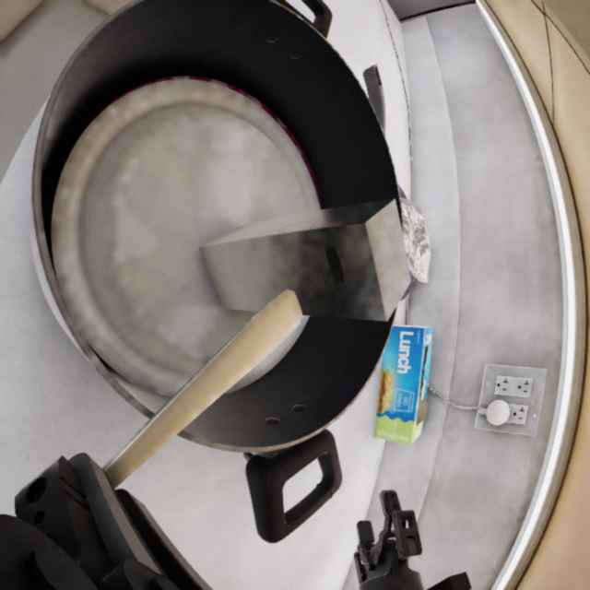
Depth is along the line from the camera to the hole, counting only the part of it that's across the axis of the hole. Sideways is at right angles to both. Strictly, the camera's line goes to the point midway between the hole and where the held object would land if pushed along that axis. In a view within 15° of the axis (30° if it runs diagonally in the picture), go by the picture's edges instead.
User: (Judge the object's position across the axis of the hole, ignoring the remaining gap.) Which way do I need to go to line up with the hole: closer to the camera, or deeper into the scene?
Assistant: Closer to the camera.
